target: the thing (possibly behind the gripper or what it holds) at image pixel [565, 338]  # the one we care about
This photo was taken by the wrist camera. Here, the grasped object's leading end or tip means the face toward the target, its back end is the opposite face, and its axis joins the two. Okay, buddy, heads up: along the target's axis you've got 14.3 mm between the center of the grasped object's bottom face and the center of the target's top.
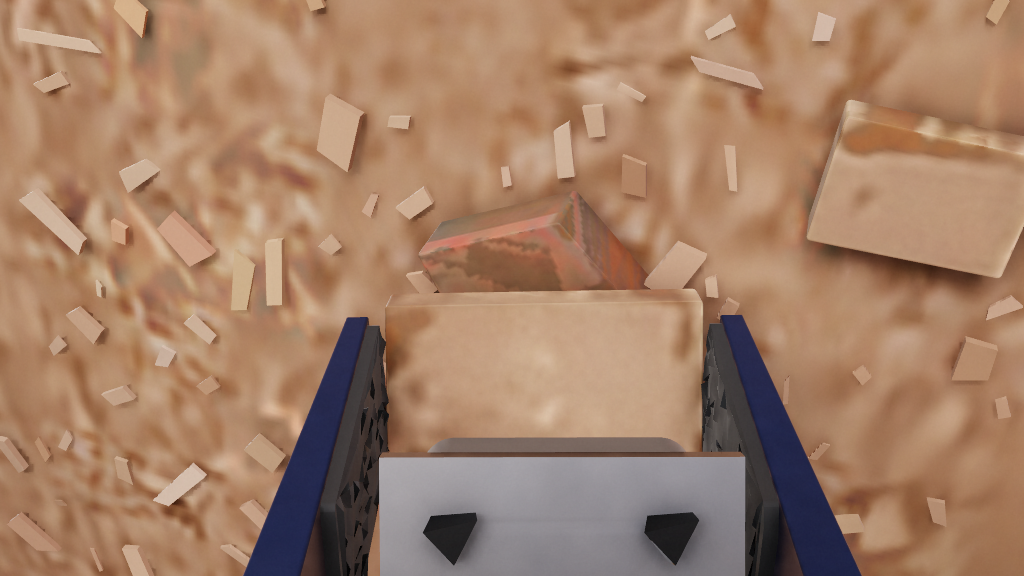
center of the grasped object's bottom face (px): [543, 382]
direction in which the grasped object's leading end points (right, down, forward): [0.01, -0.25, 0.97]
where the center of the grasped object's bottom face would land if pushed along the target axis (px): [561, 340]
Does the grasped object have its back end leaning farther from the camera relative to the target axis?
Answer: no
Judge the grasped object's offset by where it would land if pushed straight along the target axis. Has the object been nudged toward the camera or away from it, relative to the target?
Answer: Away from it
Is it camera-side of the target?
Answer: No.
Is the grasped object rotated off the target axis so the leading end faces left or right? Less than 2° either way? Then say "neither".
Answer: left
